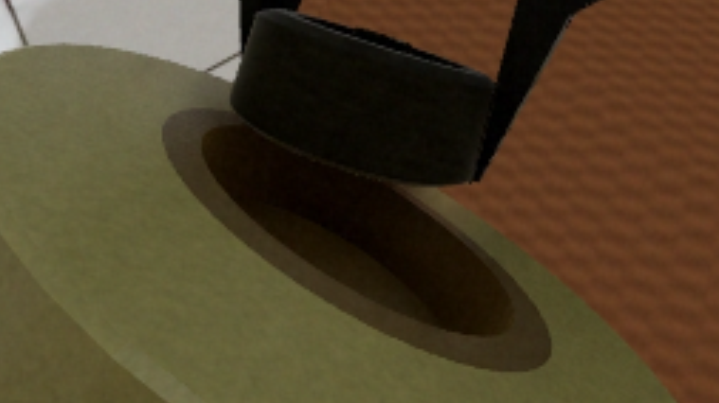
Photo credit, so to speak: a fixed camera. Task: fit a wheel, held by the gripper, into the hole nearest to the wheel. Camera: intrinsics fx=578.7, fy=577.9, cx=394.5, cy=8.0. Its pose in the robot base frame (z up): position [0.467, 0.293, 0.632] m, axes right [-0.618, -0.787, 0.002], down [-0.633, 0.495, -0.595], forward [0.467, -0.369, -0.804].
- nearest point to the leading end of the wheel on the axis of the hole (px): [373, 190]

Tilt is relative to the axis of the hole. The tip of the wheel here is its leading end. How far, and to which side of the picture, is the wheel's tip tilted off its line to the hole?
11° to the right

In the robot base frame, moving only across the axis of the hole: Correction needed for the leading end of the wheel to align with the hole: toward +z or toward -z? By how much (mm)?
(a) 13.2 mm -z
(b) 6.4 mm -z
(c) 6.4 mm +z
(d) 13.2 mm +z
d

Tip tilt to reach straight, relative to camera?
3° toward the camera.

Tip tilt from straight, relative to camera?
3° away from the camera.

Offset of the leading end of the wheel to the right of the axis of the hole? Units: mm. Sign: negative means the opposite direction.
-6.2

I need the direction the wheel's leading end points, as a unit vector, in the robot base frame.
[-0.42, 0.72, -0.56]

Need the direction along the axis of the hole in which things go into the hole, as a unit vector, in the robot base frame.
[-0.27, 0.84, -0.48]
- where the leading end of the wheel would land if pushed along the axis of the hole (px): [338, 165]
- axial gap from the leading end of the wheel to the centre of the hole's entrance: 3.5 mm
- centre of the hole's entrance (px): [359, 213]

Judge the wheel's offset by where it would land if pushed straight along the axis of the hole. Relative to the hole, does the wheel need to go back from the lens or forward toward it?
Forward toward the lens, 17.1 mm.
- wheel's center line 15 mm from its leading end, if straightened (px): [393, 66]
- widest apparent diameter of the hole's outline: 361 px
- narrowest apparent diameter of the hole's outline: 107 px

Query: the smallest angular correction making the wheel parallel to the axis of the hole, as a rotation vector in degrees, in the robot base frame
[7, -3, -9]
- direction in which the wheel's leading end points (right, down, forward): [-0.30, 0.95, -0.02]
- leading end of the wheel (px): [348, 146]
